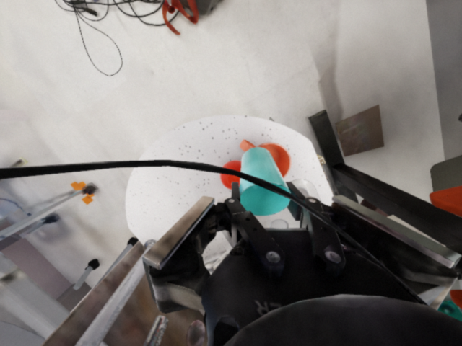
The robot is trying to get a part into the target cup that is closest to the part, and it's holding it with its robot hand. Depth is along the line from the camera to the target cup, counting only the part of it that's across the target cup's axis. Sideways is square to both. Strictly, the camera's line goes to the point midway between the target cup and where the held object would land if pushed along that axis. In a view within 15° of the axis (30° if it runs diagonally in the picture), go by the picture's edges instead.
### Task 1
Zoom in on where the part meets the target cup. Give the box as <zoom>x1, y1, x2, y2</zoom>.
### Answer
<zoom>210, 110, 320, 220</zoom>
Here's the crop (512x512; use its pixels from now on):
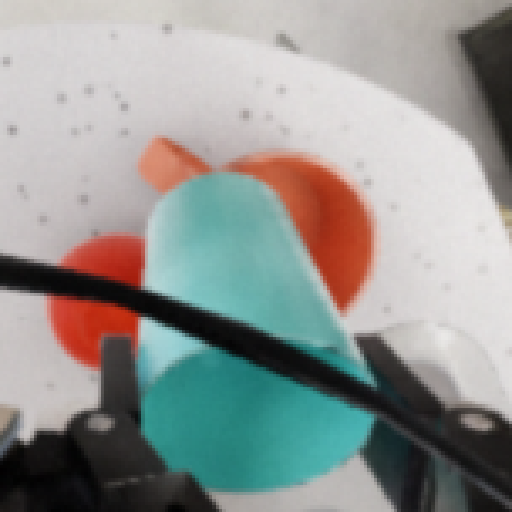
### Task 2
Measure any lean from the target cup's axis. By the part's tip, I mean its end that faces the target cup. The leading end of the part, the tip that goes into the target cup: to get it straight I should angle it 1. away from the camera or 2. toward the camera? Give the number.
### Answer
1
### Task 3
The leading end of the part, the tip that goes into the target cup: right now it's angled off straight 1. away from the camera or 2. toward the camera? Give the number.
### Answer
2
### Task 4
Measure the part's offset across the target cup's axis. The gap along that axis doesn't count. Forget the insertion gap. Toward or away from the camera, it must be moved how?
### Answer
Away from the camera
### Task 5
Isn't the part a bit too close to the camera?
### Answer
Yes
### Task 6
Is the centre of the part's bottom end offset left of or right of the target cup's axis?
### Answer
left
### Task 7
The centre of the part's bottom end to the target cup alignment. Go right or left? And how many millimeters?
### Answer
right, 13.1 mm
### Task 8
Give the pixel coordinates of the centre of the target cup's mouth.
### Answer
(275, 252)
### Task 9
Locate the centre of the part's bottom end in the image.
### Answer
(217, 230)
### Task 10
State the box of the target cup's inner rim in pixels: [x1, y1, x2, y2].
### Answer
[180, 157, 372, 339]
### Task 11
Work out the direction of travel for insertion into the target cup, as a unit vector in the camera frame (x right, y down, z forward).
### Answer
[0.11, -0.33, 0.94]
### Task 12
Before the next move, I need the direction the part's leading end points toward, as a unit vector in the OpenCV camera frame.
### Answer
[0.02, -0.65, 0.76]
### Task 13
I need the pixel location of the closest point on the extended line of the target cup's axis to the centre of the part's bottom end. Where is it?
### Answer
(282, 268)
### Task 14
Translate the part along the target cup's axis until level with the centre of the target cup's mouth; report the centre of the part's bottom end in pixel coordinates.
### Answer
(214, 216)
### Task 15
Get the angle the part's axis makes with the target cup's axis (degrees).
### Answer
22 degrees
